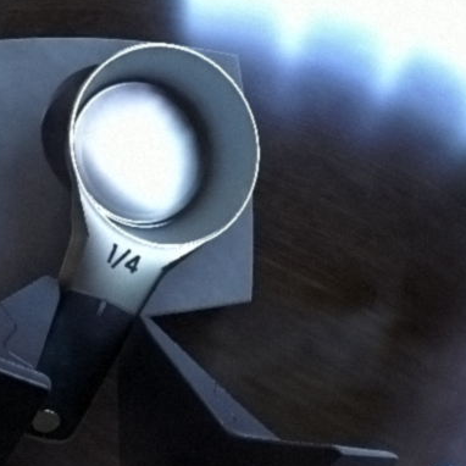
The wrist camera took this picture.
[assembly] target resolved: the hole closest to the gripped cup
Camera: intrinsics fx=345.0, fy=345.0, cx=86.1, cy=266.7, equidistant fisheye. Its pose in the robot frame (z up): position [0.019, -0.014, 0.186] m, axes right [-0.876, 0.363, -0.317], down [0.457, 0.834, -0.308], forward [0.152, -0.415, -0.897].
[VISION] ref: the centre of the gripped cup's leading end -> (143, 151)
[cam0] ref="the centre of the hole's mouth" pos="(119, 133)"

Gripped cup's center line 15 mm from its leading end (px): (161, 147)
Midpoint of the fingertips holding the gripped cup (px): (82, 309)
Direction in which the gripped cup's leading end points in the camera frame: [-0.20, -0.22, 0.95]
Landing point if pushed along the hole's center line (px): (134, 156)
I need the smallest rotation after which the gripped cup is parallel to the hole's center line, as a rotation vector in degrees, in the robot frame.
[4, 0, 1]
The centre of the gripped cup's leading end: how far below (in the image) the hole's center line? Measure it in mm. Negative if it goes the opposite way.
8.4
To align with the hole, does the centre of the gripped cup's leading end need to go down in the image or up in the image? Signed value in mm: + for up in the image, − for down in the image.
8.4
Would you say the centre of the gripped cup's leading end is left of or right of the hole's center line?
Right
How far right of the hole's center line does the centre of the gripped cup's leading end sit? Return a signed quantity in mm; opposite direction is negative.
5.6
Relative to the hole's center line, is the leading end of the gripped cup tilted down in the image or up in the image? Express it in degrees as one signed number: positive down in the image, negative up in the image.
-4
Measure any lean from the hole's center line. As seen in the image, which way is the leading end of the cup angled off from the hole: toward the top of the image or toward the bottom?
top
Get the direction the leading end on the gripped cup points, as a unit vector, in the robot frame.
[0.22, -0.66, -0.72]
